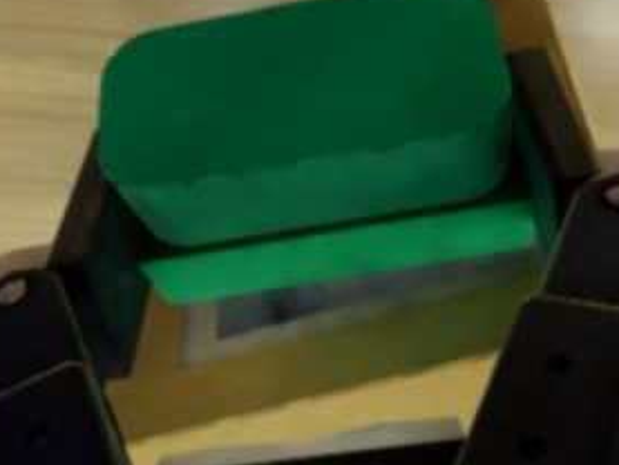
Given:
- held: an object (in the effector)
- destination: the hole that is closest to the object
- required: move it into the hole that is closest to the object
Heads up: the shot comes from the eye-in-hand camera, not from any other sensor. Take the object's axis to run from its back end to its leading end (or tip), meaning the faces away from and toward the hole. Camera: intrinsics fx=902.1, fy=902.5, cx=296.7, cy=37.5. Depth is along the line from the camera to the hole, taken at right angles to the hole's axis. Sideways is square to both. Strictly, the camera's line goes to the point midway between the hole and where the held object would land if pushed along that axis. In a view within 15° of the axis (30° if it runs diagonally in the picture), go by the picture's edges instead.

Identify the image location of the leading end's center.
(336, 193)
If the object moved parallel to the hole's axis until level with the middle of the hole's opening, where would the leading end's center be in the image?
(365, 230)
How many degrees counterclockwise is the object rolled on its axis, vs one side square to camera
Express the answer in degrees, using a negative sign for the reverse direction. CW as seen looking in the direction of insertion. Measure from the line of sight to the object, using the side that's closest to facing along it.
-12
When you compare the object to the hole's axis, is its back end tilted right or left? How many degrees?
8 deg right
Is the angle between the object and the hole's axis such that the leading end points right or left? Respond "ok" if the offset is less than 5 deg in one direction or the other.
left
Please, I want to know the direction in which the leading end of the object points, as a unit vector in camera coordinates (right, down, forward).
[0.19, 0.57, 0.80]
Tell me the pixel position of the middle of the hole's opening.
(366, 221)
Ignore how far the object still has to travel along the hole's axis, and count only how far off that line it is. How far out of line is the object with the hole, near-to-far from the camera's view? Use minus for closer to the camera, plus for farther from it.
-1.5 mm
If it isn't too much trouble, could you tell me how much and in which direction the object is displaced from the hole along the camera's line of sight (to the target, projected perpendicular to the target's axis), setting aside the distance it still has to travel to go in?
1.5 mm toward the camera
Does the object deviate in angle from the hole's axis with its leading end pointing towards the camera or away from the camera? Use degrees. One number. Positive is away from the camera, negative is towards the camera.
18
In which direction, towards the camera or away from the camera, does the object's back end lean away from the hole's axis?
towards
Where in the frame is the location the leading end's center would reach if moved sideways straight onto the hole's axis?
(337, 185)
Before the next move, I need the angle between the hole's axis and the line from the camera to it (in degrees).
41
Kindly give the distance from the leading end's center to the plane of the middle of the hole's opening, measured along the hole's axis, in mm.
12.6
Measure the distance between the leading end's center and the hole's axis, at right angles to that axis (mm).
1.9
